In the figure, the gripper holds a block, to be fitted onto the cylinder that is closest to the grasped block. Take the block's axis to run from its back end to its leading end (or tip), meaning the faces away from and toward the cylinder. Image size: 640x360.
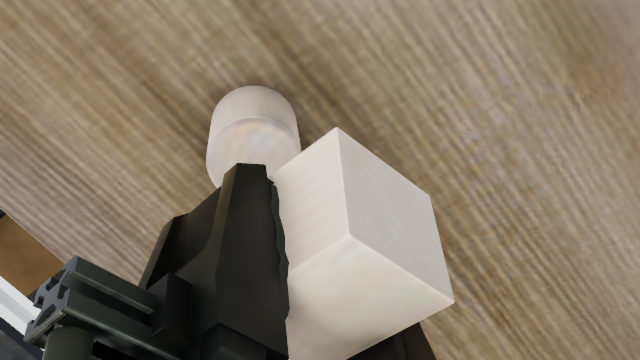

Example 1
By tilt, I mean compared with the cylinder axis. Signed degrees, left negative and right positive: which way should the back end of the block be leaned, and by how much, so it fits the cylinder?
+3°

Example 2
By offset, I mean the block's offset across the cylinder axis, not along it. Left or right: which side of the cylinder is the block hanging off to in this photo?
right

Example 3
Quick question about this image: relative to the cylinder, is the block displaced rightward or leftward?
It's displaced rightward.

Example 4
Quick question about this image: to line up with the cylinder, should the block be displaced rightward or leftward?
It should be displaced leftward.

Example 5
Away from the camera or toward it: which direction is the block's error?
Toward the camera.

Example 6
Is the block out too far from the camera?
No

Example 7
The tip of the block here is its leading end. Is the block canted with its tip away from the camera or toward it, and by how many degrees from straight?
Tip toward the camera, 20°
